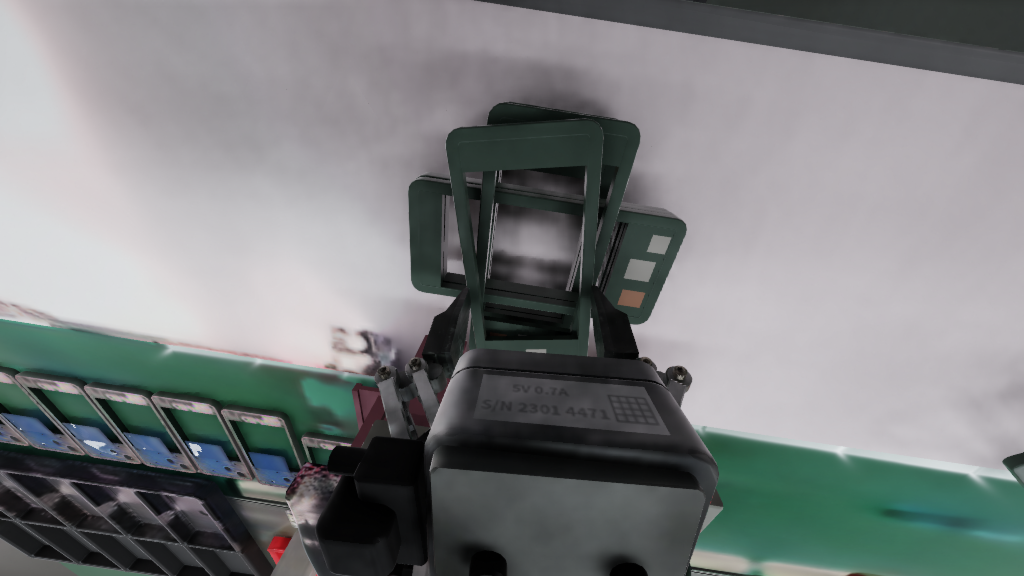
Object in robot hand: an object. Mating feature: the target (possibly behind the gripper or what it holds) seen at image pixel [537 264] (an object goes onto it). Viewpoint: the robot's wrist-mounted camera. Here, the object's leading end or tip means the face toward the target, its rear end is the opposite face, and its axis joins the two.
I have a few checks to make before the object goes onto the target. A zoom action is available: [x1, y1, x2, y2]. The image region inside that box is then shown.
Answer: [350, 0, 860, 510]
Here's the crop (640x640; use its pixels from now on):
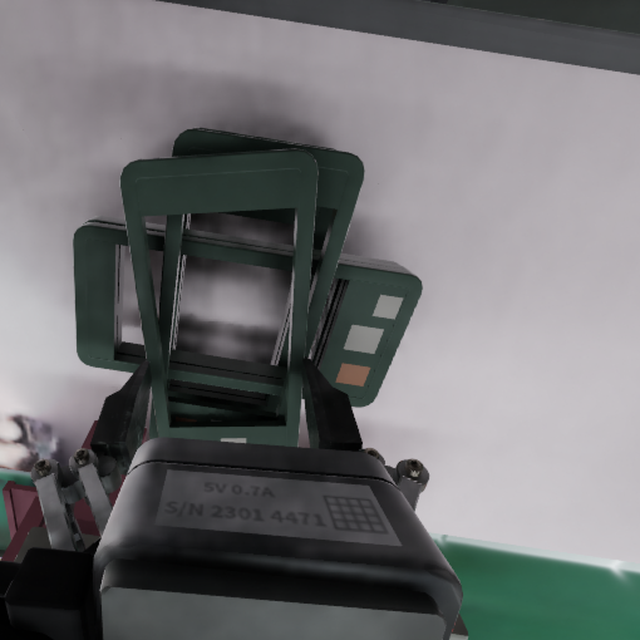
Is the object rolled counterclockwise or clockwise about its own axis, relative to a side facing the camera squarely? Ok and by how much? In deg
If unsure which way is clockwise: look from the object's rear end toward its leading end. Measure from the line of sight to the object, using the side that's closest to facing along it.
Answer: Counterclockwise, 3 degrees
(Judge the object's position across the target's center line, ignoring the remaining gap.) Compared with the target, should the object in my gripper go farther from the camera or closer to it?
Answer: It should go closer to the camera.
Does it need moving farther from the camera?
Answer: No.
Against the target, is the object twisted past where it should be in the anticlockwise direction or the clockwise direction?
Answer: anticlockwise
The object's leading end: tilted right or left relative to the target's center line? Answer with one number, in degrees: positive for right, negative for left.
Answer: -1
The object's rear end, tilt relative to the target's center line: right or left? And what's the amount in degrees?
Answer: Right, 1 degree
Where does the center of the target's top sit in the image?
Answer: x=235, y=332
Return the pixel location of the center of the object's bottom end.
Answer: x=224, y=341
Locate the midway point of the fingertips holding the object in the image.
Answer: x=225, y=358
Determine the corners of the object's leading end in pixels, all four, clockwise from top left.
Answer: x=119, y=160, x=316, y=146, x=294, y=464, x=165, y=465
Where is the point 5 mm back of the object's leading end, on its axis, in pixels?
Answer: x=224, y=346
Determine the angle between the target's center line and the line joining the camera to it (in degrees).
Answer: 26 degrees
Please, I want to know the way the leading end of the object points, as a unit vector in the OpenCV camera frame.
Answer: [0.06, -0.50, 0.86]
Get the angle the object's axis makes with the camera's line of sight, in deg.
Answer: 27 degrees
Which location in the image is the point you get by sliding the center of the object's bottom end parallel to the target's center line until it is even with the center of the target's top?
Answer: x=224, y=340
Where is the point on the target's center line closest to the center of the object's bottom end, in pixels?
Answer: x=235, y=333
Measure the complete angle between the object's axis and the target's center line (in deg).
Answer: 1 degree
